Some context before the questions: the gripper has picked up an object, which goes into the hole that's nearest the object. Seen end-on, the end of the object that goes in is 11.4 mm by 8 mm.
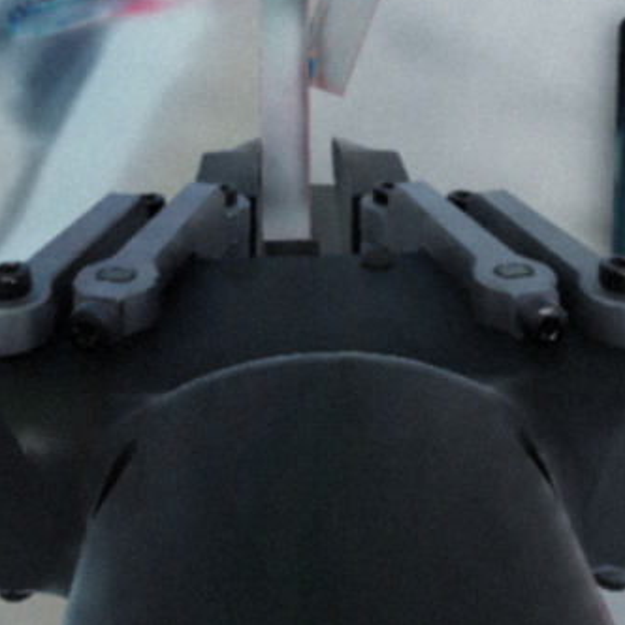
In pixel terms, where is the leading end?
(285, 232)

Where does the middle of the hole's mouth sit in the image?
(292, 252)

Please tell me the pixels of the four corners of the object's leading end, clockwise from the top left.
(262, 225), (307, 223), (309, 239), (263, 241)

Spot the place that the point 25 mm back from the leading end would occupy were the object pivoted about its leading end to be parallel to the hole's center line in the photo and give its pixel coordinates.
(290, 136)

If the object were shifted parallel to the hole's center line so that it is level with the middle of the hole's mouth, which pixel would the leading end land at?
(284, 252)

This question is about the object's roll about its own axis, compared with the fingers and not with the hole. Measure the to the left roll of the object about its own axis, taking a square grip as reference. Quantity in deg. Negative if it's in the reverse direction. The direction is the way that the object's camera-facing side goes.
-3

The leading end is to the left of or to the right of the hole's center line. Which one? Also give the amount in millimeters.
2 mm left

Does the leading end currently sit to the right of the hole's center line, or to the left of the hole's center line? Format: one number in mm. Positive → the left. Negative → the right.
2

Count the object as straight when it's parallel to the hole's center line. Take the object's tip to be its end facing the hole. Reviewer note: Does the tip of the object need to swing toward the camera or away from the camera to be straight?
The tip needs to swing 4° away from the camera.

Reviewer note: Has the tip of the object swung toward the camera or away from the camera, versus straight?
The tip has swung 4° toward the camera.

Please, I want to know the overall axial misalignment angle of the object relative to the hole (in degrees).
6
